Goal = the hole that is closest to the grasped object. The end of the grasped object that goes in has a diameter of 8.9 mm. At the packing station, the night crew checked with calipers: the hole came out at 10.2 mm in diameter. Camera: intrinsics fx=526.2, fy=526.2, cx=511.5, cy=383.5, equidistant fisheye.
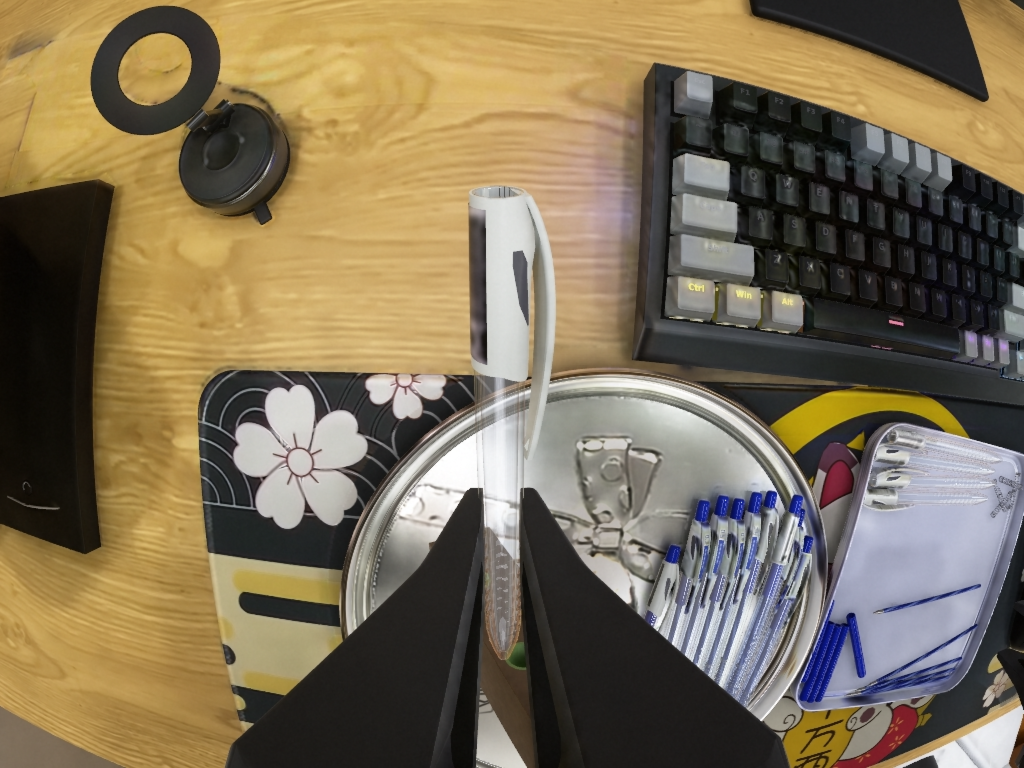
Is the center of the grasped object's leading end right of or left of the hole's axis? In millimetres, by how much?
6.0 mm left
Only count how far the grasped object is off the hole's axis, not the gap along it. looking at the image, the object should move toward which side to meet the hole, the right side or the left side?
the right side
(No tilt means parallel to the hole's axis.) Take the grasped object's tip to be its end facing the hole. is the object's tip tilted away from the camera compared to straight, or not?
yes
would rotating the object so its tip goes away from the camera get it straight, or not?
no
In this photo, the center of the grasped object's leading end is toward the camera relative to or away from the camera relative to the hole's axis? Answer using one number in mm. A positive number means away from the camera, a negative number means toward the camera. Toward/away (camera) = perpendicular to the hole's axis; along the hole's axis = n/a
-9.9
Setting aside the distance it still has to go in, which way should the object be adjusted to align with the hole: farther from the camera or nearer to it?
Farther
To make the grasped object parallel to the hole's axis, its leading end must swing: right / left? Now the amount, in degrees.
1° right
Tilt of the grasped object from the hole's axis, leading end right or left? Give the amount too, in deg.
1° left
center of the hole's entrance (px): (523, 655)
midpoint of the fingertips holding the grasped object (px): (501, 509)
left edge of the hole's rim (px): (507, 655)
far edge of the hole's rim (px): (523, 644)
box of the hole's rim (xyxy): [507, 644, 539, 667]
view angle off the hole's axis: 39°
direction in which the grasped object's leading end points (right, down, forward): [-0.01, 0.83, 0.56]
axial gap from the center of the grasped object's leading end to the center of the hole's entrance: 12.5 mm
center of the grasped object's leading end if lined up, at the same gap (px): (523, 630)
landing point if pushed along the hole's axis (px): (504, 679)
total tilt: 13°
